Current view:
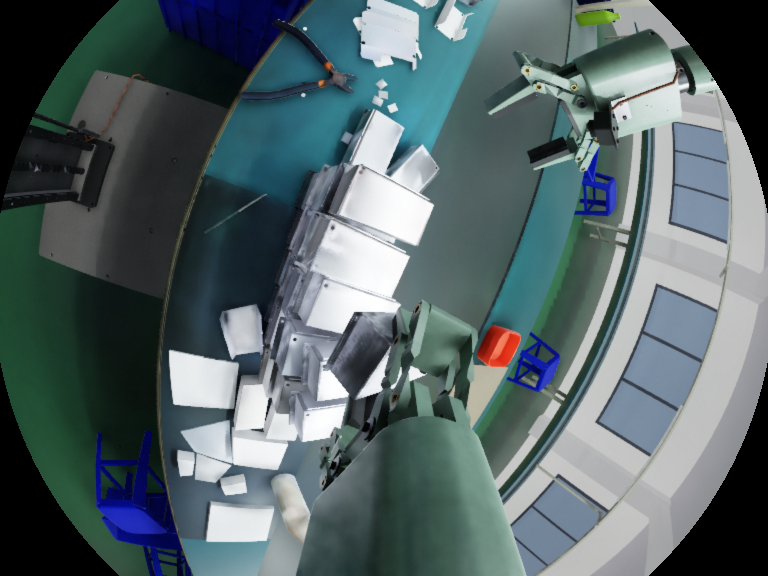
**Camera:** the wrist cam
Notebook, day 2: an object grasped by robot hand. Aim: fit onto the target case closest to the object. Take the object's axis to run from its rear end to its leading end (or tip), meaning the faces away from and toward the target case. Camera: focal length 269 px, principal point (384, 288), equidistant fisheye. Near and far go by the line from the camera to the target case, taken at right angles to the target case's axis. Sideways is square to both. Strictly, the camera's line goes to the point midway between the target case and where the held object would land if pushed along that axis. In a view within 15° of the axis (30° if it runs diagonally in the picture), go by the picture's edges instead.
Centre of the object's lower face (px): (386, 338)
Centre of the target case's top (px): (356, 314)
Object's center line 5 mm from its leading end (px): (390, 342)
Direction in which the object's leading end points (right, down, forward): [-0.64, -0.55, 0.54]
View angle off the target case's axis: 35°
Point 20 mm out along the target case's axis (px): (365, 322)
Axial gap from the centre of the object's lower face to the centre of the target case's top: 68.4 mm
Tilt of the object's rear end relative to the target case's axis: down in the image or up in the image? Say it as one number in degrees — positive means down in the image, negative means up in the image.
2
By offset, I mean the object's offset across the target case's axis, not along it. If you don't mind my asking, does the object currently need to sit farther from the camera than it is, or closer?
farther
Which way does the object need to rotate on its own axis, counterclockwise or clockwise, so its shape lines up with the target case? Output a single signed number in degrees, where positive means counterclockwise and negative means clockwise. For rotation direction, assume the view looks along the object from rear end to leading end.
-4
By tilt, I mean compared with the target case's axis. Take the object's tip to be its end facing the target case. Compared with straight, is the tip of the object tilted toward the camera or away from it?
The tip is tilted 22° toward the camera.
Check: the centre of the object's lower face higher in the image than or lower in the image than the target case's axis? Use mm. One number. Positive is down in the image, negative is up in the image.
-2.5
